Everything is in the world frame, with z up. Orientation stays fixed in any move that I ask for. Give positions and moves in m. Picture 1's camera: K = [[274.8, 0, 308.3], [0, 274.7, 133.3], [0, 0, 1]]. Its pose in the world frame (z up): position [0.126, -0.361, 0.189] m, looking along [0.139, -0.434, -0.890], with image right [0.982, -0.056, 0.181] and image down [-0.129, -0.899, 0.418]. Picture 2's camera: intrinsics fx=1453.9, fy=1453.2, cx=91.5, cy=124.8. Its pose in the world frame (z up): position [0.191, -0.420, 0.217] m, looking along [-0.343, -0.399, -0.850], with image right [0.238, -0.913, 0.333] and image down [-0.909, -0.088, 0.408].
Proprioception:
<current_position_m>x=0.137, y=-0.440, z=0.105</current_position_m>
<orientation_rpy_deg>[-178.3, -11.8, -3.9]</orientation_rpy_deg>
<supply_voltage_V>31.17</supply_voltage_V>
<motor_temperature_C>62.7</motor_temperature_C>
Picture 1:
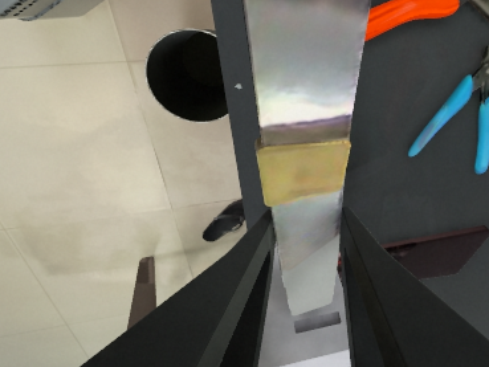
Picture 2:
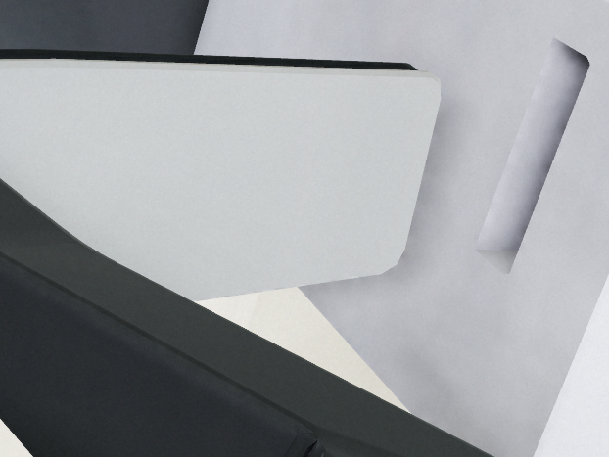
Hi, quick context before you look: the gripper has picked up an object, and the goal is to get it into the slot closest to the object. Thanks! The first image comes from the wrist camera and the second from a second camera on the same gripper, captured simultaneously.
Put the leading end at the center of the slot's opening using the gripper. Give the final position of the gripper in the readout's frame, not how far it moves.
x=0.141, y=-0.455, z=0.105
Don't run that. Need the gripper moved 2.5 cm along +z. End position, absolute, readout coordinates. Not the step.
x=0.137, y=-0.440, z=0.130
